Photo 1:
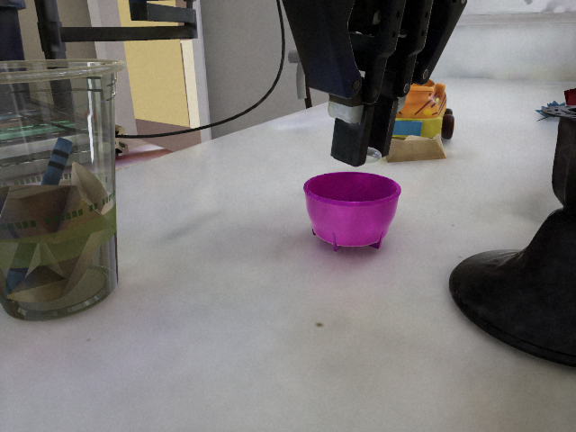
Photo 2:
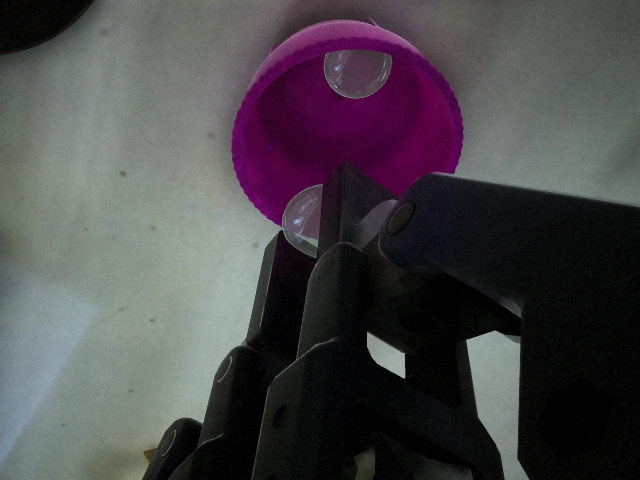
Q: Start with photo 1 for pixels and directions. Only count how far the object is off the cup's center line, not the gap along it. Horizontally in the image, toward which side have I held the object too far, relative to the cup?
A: The right.

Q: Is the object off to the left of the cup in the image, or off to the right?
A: It's off to the right.

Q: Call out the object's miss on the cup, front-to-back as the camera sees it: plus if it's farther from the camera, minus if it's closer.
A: +8.8 mm
